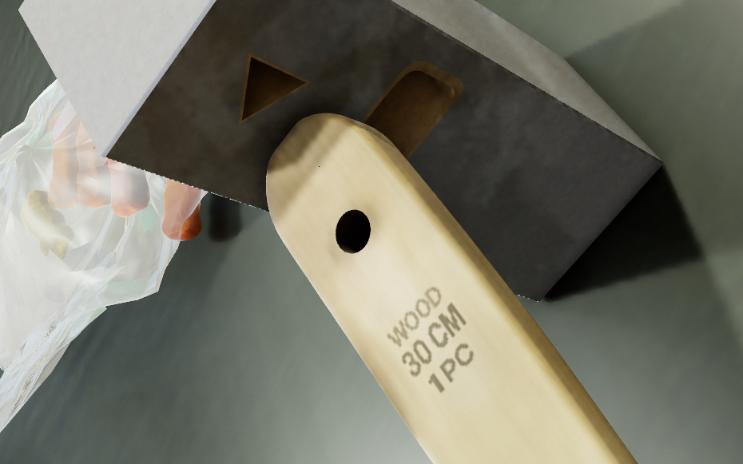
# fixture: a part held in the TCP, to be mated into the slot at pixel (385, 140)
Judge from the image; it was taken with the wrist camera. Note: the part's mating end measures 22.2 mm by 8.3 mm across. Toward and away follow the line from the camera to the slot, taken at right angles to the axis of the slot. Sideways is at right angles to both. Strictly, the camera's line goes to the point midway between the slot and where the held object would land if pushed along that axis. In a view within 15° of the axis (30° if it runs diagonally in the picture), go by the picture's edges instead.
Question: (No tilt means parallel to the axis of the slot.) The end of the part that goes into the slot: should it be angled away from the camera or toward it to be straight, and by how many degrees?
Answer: Away from the camera, 5.2°

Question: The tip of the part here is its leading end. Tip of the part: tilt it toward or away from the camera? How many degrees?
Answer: Away, 5.2°

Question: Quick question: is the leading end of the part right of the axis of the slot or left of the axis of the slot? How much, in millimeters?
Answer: left, 11 mm

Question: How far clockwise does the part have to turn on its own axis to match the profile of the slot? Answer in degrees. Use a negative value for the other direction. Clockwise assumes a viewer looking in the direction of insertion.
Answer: 1.1

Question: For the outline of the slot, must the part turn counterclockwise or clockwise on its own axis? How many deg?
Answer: clockwise, 1.1 degrees

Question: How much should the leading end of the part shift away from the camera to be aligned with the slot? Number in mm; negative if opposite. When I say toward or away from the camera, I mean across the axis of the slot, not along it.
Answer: 16
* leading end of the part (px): [298, 140]
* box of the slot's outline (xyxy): [311, 64, 459, 209]
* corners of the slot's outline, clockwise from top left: [410, 64], [459, 91], [363, 209], [311, 190]
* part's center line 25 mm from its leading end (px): [378, 252]
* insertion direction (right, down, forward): [-0.52, -0.68, 0.52]
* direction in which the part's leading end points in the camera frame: [-0.54, -0.72, 0.44]
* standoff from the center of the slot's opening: 3 mm
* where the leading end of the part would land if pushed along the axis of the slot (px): [289, 127]
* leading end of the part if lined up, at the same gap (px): [395, 152]
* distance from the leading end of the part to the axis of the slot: 20 mm
